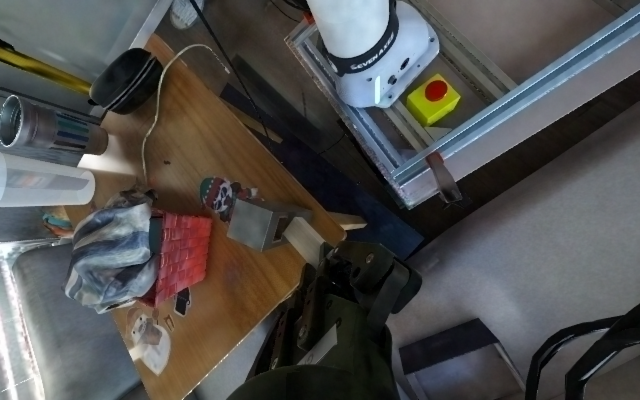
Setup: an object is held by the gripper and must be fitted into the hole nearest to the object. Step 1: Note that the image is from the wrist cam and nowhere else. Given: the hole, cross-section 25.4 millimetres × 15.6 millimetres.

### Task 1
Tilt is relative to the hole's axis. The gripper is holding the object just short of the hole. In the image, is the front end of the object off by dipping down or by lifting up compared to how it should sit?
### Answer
up

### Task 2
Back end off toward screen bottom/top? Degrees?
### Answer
Toward screen bottom, 23°

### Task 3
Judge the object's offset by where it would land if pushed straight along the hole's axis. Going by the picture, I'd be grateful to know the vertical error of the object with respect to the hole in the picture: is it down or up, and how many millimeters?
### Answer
Up, 8.6 mm

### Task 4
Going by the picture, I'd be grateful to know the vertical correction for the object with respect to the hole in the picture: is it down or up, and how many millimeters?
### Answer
Down, 8.6 mm

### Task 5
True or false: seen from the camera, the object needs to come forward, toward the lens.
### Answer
True

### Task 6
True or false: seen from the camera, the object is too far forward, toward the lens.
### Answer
False
